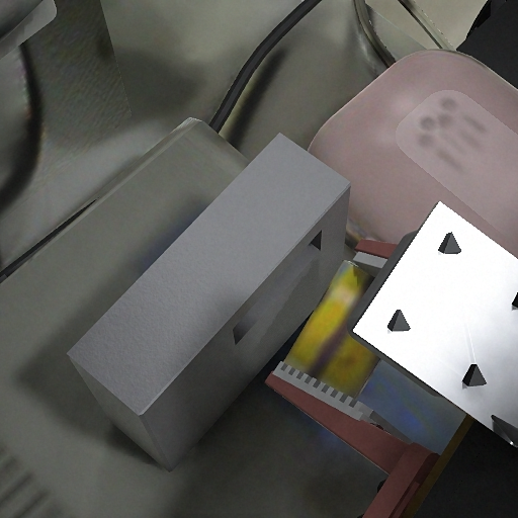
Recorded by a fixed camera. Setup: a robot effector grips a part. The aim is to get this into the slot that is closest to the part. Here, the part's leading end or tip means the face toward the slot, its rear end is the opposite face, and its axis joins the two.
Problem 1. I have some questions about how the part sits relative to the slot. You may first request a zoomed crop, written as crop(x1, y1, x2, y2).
crop(170, 140, 410, 380)
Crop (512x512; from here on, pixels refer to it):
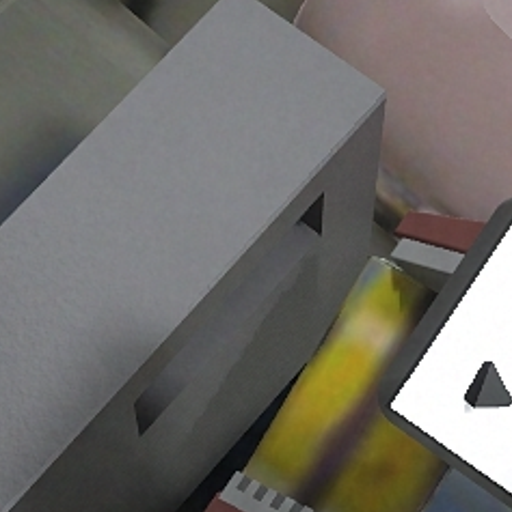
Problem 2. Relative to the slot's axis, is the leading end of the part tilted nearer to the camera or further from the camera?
Nearer
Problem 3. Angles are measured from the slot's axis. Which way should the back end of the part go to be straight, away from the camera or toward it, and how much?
Toward the camera, 4 degrees.
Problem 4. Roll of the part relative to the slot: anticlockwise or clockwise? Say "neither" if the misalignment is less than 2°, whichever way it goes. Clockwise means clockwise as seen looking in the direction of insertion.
Anticlockwise
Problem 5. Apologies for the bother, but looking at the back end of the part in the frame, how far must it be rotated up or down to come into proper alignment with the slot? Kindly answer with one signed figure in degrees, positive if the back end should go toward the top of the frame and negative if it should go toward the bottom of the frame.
-6°
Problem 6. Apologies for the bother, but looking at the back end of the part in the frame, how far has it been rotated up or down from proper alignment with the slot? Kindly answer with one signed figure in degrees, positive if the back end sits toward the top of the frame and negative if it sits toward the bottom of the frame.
+6°
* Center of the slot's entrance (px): [231, 314]
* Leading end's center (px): [309, 369]
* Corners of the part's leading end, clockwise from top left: [371, 253], [382, 257], [249, 480], [233, 484]
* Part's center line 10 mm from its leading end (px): [374, 409]
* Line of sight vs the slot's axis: 75°
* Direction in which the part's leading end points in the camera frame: [-0.84, -0.51, 0.22]
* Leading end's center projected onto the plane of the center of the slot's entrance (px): [233, 312]
